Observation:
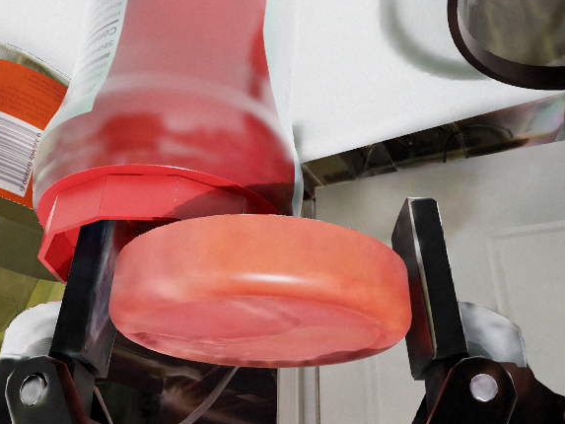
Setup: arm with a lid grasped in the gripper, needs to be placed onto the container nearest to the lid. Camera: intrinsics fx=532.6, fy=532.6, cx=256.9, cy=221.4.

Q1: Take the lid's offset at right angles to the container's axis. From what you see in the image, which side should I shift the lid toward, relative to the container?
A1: The left

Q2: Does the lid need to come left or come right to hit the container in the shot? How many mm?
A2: Left, 23.7 mm

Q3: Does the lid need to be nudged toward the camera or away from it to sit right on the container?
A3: Away from it
